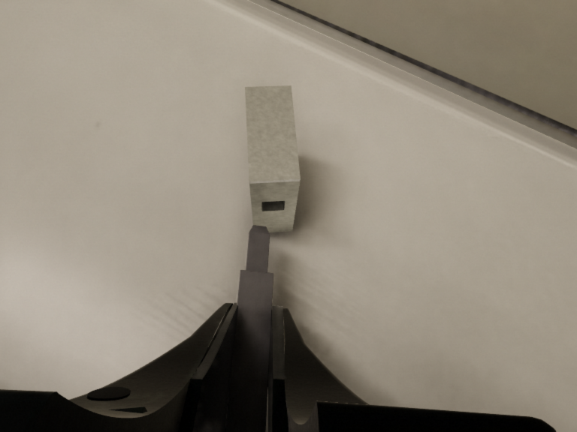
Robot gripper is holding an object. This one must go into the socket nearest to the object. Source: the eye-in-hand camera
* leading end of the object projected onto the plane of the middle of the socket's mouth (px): [258, 211]
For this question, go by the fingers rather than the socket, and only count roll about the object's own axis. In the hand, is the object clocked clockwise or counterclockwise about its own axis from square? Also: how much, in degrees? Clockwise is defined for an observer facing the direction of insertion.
8° clockwise
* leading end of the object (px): [258, 228]
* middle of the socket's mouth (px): [273, 206]
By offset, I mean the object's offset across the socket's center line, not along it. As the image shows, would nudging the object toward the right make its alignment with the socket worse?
No
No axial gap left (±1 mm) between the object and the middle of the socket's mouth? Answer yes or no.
no
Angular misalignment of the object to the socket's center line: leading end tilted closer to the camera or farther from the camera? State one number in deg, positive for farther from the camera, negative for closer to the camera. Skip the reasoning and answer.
6
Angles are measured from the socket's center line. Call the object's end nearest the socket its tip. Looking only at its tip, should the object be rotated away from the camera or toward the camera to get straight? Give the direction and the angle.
Toward the camera, 6°
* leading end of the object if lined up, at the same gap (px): [274, 222]
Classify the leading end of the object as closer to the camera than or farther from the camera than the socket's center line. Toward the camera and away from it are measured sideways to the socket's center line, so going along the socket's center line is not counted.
farther
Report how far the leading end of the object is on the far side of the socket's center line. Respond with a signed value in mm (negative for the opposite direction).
5
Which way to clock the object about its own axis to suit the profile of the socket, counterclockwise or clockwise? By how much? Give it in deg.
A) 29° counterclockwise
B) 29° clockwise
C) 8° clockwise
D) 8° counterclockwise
D
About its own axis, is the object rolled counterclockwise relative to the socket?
no
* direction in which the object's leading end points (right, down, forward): [0.03, -0.88, 0.48]
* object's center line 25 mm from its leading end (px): [254, 289]
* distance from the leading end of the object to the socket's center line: 8 mm
